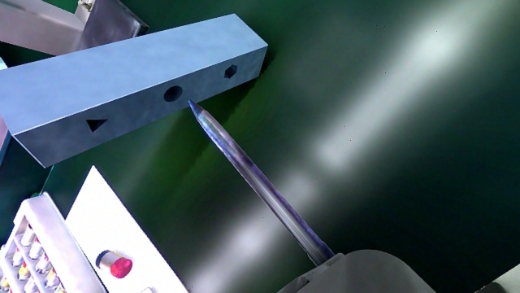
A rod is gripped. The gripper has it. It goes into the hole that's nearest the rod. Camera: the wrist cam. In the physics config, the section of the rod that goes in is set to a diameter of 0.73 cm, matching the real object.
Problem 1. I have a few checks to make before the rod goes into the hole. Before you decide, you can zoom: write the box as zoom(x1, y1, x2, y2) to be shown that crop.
zoom(130, 50, 230, 150)
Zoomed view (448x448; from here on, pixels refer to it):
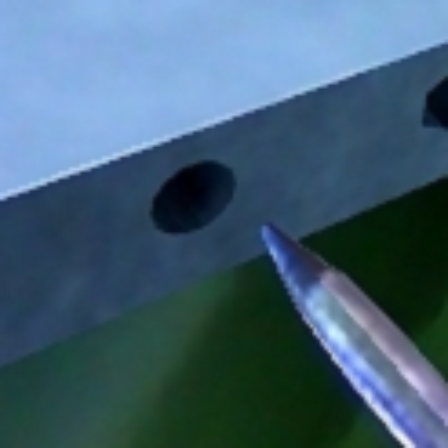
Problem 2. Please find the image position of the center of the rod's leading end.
(266, 228)
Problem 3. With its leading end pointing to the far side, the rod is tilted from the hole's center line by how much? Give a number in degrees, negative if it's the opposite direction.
1
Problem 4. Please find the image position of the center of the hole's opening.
(194, 198)
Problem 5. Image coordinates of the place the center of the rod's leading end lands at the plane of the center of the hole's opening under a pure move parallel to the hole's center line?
(217, 170)
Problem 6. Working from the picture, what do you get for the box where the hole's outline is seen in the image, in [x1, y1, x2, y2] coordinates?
[150, 161, 236, 234]
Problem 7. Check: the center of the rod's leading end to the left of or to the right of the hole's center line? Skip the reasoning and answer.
Right
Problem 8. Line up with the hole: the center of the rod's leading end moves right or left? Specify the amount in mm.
Left, 5 mm
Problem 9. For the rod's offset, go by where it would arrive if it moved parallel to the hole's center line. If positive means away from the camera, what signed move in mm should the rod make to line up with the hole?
+2 mm
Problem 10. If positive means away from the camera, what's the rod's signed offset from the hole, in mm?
-2 mm
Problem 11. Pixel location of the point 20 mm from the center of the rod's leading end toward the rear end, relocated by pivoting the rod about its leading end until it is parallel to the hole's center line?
(358, 337)
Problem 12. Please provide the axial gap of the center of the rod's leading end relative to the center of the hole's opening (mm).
11 mm
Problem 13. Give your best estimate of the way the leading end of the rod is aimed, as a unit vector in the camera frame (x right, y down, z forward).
[-0.64, -0.71, 0.29]
